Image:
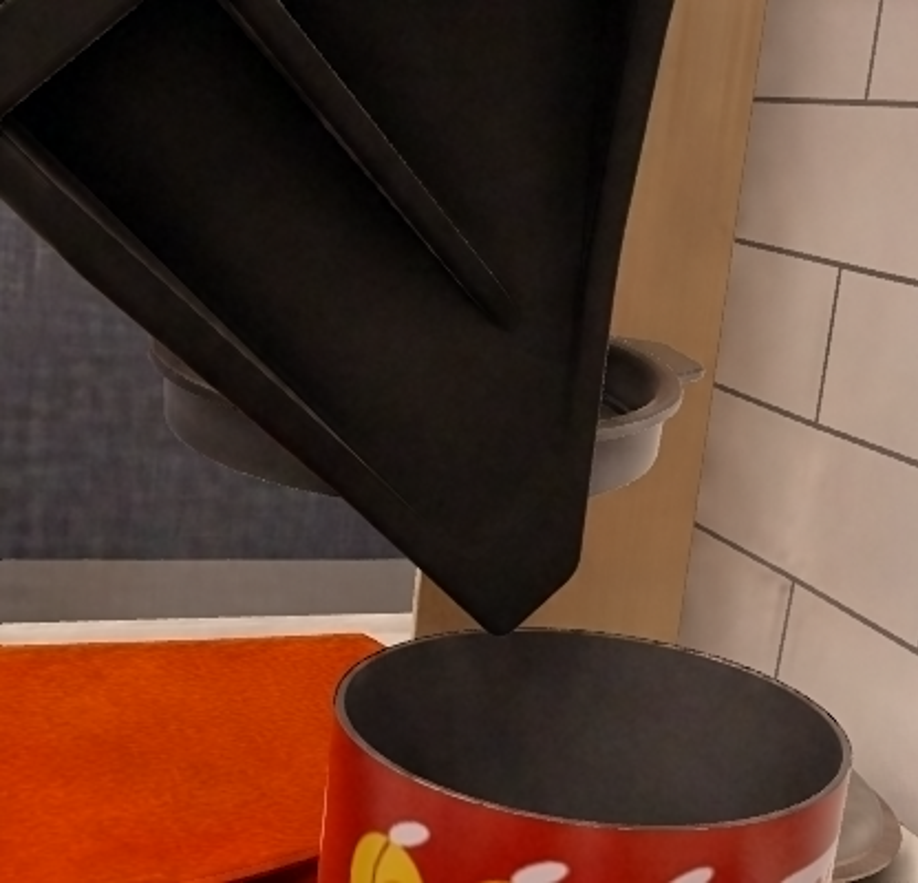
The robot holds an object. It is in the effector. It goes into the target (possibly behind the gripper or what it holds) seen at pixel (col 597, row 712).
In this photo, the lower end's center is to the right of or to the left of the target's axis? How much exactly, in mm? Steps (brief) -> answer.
Lower end at (419, 427), target at (597, 712)
Gap along the axis ≈ 31.3 mm
Pushed straight in, it lands at (394, 659)
Its miss has a component of 208.6 px to the left
Scale that way ≈ 7.82 px/mm
Offset = 208.6 / 7.82 = 26.7 mm
Final answer: left, 26.7 mm

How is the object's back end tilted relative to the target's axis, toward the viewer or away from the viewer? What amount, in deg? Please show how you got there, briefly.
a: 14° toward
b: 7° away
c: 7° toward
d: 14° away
Lower end at (419, 427)
10 mm back along its center line: (426, 351)
If it were straight, that would be at (428, 350)
The difference has a component of 1.5 px toward the viewer
At about 1.21 px/mm, that's 1.5 / 1.21 = 1.2 mm
Its back end leans asin(1.2 / 10) = 7° that way, so its lower end points away from the viewer
Final answer: c

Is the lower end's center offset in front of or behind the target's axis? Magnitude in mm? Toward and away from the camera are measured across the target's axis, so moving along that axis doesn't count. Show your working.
Lower end at (419, 427), target at (597, 712)
Gap along the axis ≈ 31.3 mm
Pushed straight in, it lands at (394, 659)
Its miss has a component of 32.3 px away from the viewer
Scale that way ≈ 2.76 px/mm
Offset = 32.3 / 2.76 = 11.7 mm
Final answer: behind, 11.7 mm

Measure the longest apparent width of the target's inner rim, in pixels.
499 px

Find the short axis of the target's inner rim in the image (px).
185 px

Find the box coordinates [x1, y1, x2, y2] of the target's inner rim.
[346, 630, 841, 824]

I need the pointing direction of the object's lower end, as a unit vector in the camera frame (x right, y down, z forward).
[-0.14, 0.95, 0.29]

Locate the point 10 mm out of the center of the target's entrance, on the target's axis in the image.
(608, 636)

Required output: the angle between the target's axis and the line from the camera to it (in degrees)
69°

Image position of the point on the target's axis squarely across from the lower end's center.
(630, 470)
